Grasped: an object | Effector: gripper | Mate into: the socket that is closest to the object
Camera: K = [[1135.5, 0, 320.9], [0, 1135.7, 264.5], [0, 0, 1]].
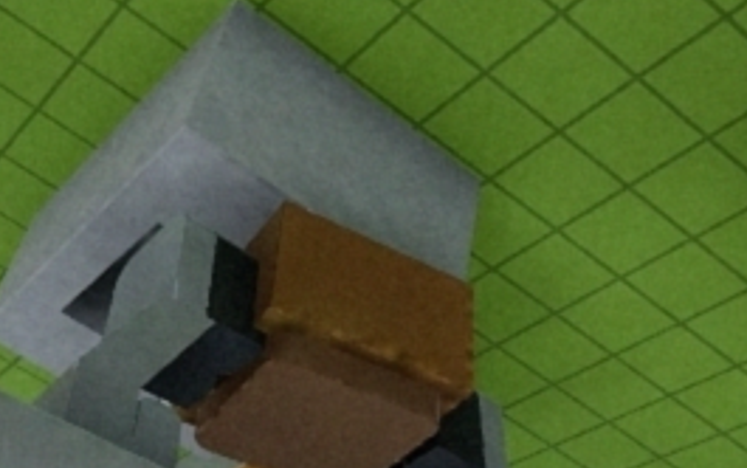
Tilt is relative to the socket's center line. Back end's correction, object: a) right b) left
b
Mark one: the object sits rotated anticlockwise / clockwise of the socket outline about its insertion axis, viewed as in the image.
anticlockwise
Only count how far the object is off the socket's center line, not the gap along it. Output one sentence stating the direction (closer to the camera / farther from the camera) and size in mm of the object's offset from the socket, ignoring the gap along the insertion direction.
The object is 21 mm closer to the camera.
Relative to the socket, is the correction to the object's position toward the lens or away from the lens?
Away from the lens
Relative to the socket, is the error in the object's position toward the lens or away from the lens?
Toward the lens
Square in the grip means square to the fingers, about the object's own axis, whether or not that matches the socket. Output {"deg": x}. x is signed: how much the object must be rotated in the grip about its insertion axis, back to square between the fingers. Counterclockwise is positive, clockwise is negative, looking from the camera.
{"deg": -10}
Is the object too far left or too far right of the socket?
right
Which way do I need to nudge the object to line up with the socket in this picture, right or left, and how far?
Left, 19 mm
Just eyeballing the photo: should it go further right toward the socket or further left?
It should go further left.
